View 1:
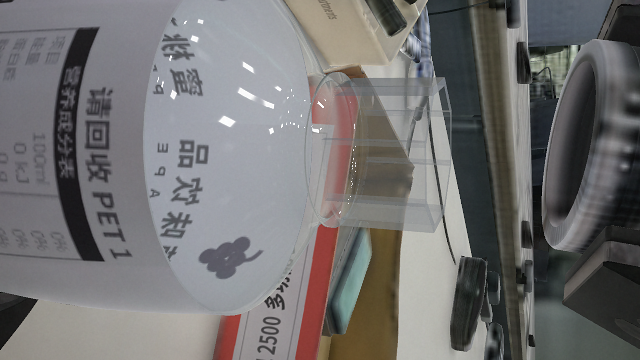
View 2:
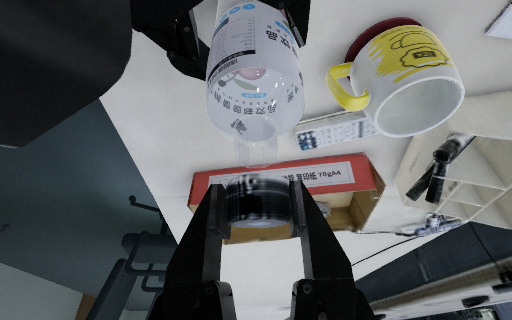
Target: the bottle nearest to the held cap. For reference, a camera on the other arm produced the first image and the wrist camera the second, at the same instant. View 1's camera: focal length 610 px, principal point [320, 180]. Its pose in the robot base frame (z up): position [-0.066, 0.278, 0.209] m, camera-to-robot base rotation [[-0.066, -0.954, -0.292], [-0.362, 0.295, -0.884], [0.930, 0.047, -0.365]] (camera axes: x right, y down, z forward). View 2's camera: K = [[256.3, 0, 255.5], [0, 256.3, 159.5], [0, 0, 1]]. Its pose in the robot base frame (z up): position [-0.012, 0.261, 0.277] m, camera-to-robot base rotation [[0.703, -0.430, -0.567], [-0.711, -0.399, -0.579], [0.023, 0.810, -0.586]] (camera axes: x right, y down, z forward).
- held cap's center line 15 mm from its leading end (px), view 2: [258, 213]
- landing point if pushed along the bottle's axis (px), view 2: [256, 152]
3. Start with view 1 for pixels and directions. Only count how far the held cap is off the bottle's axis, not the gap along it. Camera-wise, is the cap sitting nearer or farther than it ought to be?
nearer
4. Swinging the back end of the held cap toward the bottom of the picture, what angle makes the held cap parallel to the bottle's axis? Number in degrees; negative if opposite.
-7
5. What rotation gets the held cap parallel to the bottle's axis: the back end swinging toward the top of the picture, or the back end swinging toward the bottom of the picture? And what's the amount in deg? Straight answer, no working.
up, 7°
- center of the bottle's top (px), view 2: [256, 156]
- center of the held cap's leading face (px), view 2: [257, 183]
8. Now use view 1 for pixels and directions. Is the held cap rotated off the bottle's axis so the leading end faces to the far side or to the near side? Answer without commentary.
near side
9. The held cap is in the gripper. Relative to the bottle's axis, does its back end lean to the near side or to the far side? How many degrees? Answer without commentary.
far side, 12°
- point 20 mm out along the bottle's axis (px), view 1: [567, 159]
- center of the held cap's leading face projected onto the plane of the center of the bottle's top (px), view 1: [437, 142]
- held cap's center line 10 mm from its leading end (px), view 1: [637, 155]
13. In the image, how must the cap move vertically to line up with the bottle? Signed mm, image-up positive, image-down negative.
-2 mm
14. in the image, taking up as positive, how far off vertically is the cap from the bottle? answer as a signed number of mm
+2 mm
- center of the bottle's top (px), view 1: [440, 155]
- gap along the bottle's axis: 20 mm
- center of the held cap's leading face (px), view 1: [568, 145]
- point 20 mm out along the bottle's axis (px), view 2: [257, 187]
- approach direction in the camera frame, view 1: [-0.93, -0.05, 0.36]
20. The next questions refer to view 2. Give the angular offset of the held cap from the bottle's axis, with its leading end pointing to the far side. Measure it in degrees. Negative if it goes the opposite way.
-14
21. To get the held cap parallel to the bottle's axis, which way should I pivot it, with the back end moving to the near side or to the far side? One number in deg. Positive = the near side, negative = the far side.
14
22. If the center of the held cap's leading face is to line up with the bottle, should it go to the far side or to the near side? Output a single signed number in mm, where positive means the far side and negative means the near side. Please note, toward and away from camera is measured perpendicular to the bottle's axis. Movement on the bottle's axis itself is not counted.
4
